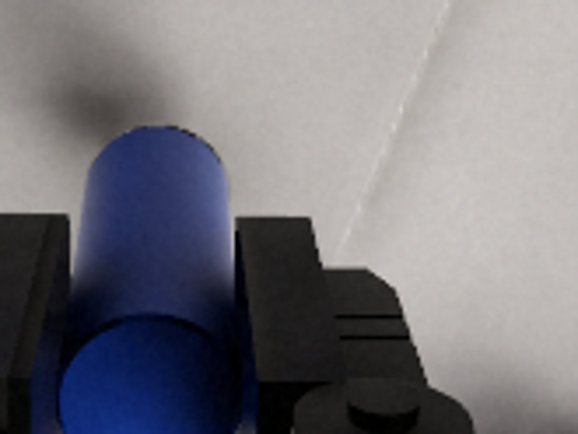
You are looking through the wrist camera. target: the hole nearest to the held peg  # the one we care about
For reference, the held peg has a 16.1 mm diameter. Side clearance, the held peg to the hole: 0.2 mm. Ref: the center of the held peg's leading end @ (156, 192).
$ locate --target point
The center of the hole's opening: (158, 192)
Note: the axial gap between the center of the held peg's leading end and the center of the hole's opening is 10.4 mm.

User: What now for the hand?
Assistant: Move the held peg 4 mm farther from the camera. Then guide it straight in.
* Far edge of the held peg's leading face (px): (160, 258)
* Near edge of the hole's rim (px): (154, 125)
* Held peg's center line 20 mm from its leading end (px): (153, 264)
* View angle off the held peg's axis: 21 degrees
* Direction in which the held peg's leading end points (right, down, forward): [-0.02, -0.28, 0.96]
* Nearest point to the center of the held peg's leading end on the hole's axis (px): (160, 225)
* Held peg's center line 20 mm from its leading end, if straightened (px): (160, 263)
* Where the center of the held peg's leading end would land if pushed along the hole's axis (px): (154, 161)
